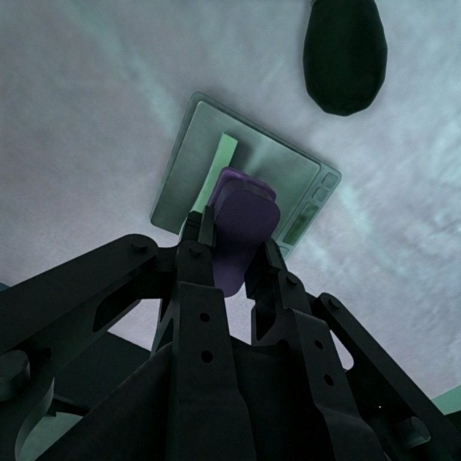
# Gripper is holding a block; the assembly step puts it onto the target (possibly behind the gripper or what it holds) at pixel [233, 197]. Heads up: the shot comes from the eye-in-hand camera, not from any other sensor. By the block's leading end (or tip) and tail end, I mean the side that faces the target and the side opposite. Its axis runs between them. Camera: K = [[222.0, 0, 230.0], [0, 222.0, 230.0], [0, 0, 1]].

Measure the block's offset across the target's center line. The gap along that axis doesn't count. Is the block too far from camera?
Yes
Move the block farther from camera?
No
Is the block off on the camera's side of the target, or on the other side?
the other side
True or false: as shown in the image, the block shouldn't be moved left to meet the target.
True
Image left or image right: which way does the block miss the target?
Image left
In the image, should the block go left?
No
